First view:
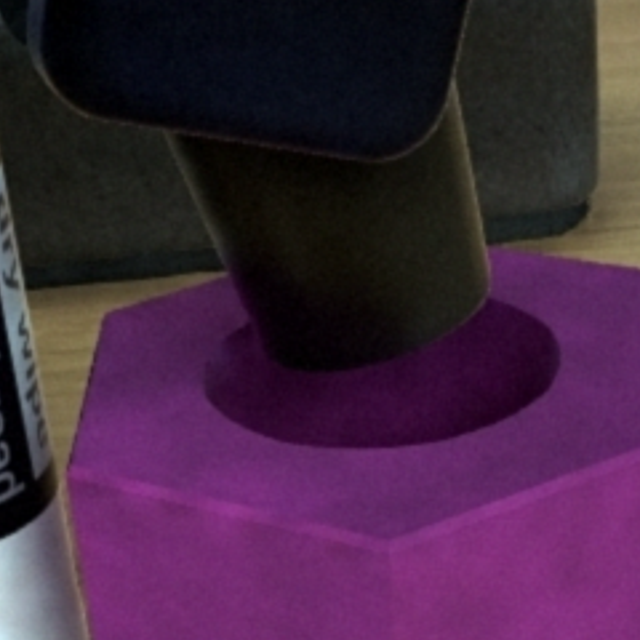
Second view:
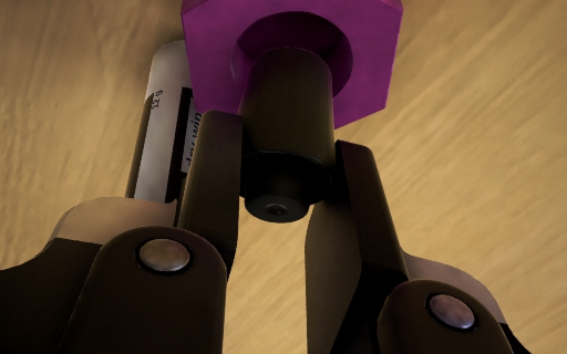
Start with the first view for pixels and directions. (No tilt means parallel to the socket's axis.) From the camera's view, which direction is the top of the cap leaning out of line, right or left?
Left
